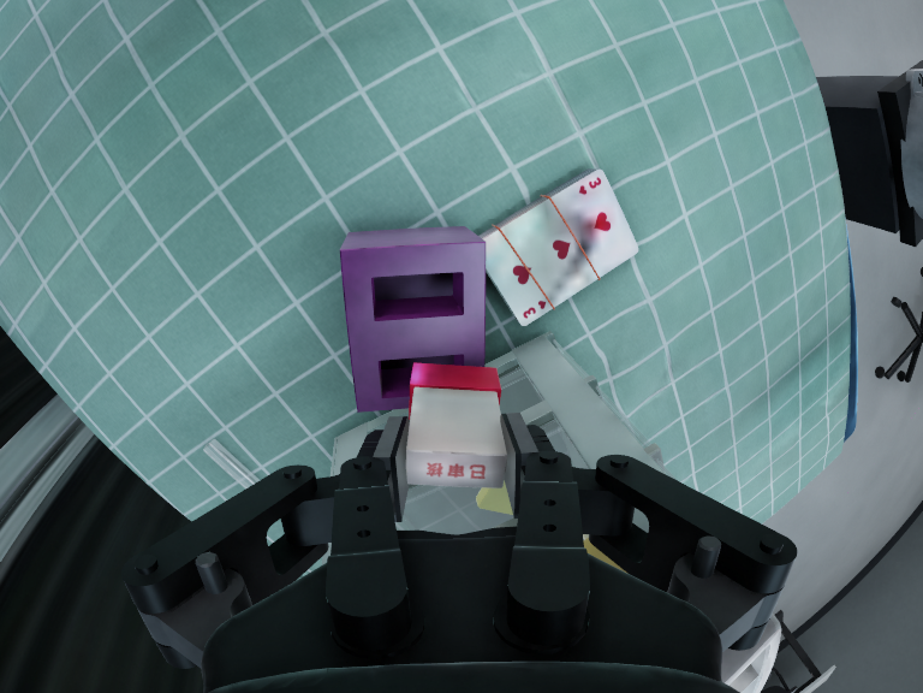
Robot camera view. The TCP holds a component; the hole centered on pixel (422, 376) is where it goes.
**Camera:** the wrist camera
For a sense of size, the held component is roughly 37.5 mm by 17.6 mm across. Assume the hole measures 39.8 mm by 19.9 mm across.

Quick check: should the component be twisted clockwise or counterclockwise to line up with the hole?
counterclockwise

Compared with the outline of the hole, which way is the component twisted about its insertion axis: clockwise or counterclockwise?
It's twisted clockwise.

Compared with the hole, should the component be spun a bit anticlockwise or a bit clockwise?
anticlockwise

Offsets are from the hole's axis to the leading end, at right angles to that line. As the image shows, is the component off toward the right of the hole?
Yes

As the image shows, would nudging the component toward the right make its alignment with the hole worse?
Yes

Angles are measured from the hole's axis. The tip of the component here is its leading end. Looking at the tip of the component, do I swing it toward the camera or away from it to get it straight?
Toward

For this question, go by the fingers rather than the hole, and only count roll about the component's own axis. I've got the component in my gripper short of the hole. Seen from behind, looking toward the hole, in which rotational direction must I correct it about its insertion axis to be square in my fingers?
Counter-clockwise

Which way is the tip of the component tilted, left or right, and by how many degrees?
Right, 8 degrees

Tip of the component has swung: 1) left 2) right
2

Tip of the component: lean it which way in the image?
Left
